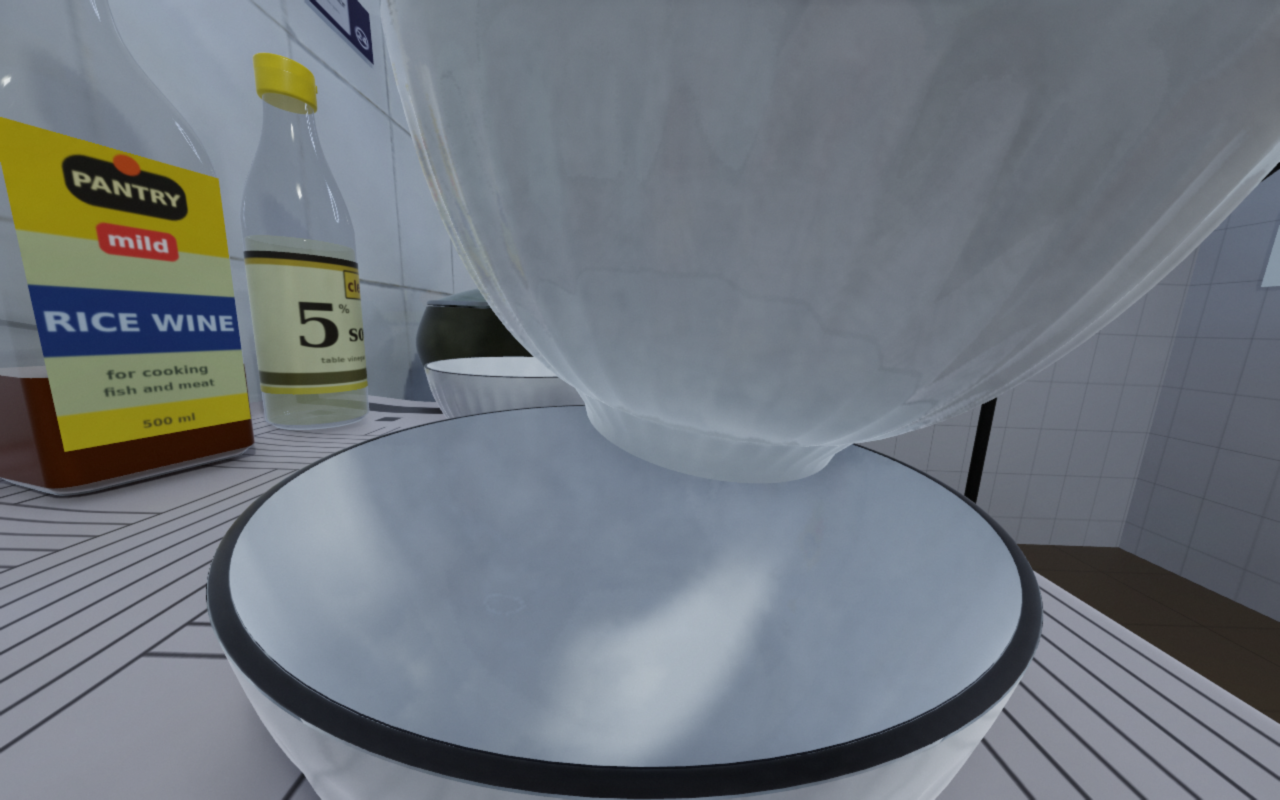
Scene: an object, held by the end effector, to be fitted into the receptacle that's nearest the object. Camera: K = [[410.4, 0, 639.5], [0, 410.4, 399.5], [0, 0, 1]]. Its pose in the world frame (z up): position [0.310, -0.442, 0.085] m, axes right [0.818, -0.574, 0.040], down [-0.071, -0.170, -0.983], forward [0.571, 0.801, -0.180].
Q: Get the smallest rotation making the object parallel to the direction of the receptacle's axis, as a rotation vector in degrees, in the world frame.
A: [-12, 2, 0]
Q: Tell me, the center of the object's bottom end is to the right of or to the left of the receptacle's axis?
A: right
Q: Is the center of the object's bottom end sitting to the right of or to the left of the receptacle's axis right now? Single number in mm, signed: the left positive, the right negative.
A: -15
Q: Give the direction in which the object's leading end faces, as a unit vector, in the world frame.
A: [0.04, 0.20, -0.98]
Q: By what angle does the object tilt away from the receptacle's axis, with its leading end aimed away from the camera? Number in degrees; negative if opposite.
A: 10
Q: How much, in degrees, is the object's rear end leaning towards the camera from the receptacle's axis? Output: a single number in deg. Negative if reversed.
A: 10
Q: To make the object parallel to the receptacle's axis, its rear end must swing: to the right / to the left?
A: left
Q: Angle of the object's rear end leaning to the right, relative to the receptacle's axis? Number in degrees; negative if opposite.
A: 6
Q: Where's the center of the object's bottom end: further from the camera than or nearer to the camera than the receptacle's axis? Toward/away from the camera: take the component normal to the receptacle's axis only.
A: further
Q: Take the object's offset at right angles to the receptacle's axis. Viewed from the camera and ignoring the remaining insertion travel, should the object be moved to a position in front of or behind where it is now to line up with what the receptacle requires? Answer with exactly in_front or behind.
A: in_front
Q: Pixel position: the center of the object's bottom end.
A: [705, 416]
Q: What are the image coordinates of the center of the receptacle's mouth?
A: [633, 462]
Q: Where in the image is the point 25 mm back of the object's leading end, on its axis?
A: [727, 306]
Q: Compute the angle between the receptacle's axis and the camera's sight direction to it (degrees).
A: 71
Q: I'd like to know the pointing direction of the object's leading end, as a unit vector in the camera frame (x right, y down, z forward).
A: [-0.12, 0.92, 0.36]
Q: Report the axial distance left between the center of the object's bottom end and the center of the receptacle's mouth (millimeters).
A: 7
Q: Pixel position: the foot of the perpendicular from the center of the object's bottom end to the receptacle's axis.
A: [635, 429]
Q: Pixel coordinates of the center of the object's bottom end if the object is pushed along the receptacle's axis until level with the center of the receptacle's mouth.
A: [703, 444]
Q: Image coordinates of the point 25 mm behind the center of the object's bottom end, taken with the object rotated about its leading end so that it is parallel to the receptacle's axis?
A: [713, 304]
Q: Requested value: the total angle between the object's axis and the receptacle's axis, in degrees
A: 12
